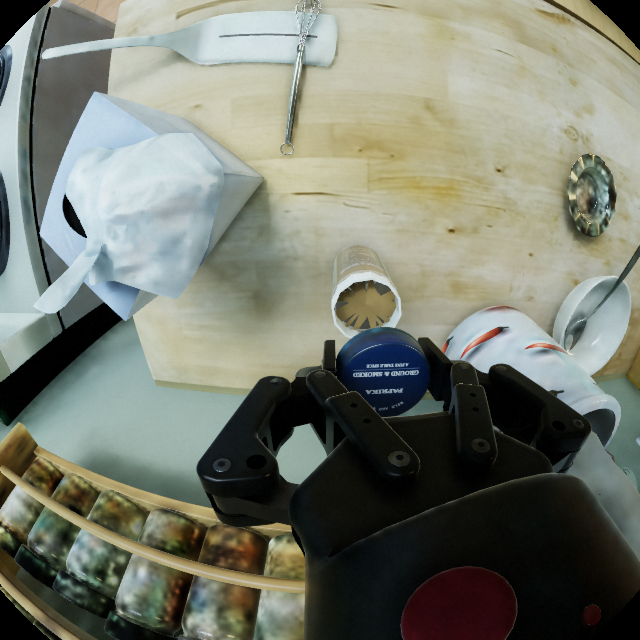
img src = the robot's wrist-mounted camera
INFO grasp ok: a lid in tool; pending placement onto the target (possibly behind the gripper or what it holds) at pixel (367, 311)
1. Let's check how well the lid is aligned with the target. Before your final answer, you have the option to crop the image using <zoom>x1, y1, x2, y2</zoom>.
<zoom>310, 240, 500, 430</zoom>
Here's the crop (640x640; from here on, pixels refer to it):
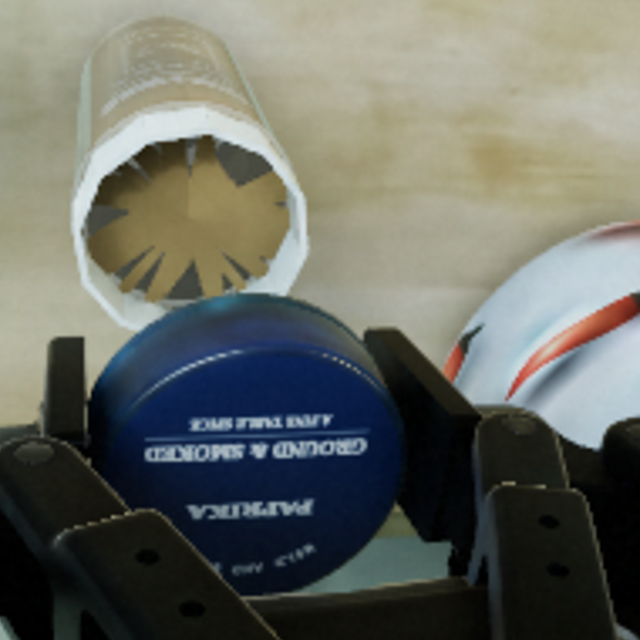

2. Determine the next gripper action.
Swing the lid's back end 3 degrees left, pivoting on its leading end. Shift the lid 19 mm towards the camera. Then guide it straight on.
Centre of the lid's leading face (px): (235, 431)
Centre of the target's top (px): (192, 240)
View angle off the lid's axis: 36 degrees
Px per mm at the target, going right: 5.2
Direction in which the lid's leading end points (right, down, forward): [0.01, -0.41, 0.91]
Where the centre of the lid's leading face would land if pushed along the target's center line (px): (212, 324)
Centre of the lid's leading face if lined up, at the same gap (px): (214, 337)
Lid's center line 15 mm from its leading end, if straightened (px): (247, 488)
